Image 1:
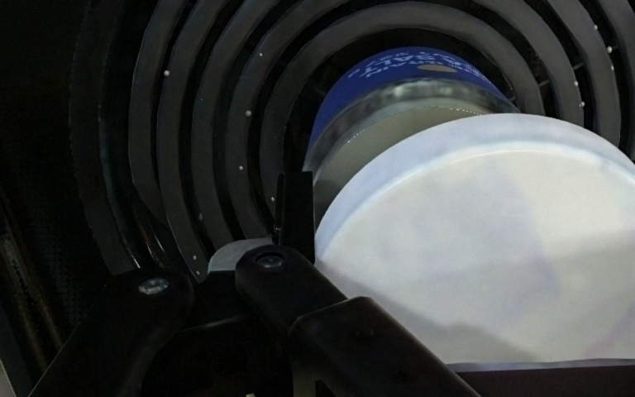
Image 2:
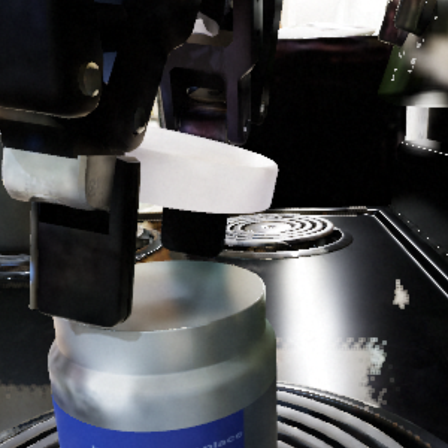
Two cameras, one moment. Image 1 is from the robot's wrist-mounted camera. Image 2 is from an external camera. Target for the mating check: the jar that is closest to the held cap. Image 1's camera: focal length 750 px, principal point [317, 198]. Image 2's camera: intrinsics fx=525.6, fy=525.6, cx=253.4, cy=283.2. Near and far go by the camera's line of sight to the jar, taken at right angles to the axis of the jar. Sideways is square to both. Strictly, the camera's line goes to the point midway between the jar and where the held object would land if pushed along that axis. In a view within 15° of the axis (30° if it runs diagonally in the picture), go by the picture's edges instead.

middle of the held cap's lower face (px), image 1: [481, 271]
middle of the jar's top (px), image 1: [432, 233]
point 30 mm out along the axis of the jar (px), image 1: [448, 286]
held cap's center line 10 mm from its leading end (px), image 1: [493, 304]
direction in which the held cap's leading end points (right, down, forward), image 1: [-0.03, -0.51, 0.86]
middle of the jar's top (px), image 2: [161, 288]
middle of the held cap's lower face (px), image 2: [153, 179]
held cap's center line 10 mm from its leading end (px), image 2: [159, 142]
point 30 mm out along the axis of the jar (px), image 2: [151, 179]
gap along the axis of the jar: 29.1 mm
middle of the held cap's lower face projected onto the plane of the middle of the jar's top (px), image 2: [162, 280]
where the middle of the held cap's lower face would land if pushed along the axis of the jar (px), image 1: [459, 222]

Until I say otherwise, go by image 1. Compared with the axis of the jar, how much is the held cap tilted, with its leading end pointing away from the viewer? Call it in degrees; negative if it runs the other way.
-14

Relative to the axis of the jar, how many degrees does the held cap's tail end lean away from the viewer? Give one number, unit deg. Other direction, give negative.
14

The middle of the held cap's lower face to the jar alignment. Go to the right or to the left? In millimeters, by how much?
left, 6.7 mm

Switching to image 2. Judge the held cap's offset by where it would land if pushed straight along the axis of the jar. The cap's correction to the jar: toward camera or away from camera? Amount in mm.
Toward camera, 6.7 mm.

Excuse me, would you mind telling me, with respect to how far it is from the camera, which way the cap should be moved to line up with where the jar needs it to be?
Nearer the camera

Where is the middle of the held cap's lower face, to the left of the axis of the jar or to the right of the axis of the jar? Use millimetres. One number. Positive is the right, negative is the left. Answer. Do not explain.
0.4

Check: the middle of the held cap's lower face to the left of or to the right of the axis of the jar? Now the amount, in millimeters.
right, 0.4 mm
